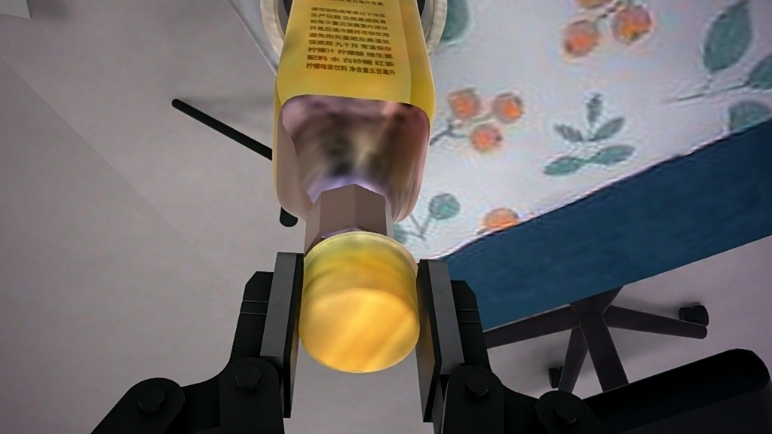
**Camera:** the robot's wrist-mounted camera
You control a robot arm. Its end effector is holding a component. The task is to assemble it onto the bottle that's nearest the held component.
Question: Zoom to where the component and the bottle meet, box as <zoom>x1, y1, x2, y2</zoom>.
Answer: <zoom>250, 180, 450, 380</zoom>
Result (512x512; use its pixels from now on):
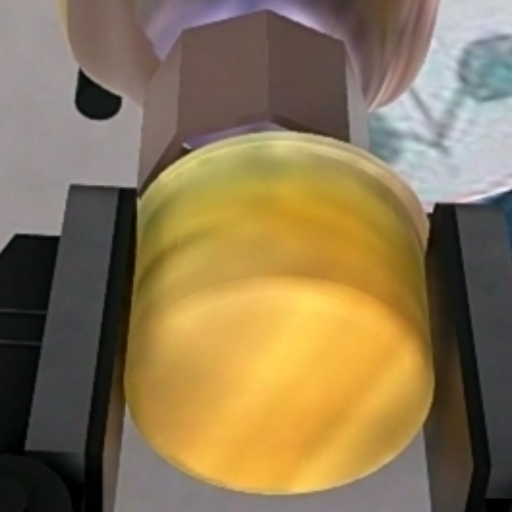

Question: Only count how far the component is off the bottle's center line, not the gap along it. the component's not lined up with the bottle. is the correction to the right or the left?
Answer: to the left

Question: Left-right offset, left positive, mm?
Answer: -3 mm

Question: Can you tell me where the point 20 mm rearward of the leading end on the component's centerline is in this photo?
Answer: (280, 385)

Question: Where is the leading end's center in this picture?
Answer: (280, 246)

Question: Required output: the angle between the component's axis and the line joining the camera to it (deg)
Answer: 43°

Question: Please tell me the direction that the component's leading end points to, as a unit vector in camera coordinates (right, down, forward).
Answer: [-0.03, -0.62, 0.79]

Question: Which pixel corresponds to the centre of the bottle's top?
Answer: (255, 201)

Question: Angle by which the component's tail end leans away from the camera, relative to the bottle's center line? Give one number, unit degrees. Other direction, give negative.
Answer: -1

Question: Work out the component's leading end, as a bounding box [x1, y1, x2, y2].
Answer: [128, 129, 429, 350]

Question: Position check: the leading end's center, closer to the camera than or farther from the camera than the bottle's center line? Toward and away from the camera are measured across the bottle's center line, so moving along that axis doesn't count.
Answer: Closer

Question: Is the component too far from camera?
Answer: No

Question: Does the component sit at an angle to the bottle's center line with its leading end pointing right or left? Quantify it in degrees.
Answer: 0°

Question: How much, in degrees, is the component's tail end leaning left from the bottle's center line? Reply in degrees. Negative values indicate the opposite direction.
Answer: 0

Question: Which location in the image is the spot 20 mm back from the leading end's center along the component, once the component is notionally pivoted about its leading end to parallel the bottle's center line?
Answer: (281, 387)

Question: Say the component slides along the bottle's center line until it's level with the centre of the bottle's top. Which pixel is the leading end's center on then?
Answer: (279, 188)
